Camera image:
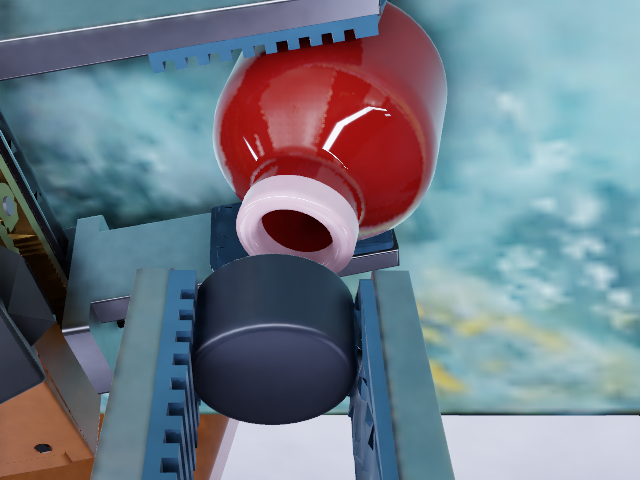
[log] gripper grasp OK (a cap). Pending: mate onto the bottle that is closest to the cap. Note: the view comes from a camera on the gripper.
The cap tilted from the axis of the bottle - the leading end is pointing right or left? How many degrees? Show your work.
Leading end at (273, 310)
10 mm back along its center line: (273, 359)
If it were straight, that would be at (257, 360)
The difference has a component of 14.5 px right
At about 6.55 px/mm, that's 14.5 / 6.55 = 2.2 mm
Its tail end leans asin(2.2 / 10) = 13° that way, so its leading end points left
=> left, 13°

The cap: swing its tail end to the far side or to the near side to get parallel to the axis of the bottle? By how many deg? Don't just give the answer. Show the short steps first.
Leading end at (273, 310)
10 mm back along its center line: (273, 359)
If it were straight, that would be at (257, 360)
The difference has a component of 4.5 px to the near side
At about 3.56 px/mm, that's 4.5 / 3.56 = 1.3 mm
Its tail end leans asin(1.3 / 10) = 7° that way, so its leading end points to the far side
=> far side, 7°

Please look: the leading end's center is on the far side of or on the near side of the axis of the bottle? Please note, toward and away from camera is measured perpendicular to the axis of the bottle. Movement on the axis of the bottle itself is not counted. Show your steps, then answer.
Leading end at (273, 310), bottle at (292, 241)
Gap along the axis ≈ 17.0 mm
Pushed straight on, it lands at (297, 235)
Its miss has a component of 7.0 px to the near side
Scale that way ≈ 3.74 px/mm
Offset = 7.0 / 3.74 = 1.9 mm
=> near side

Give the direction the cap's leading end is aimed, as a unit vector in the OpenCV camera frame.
[-0.04, -0.68, 0.73]
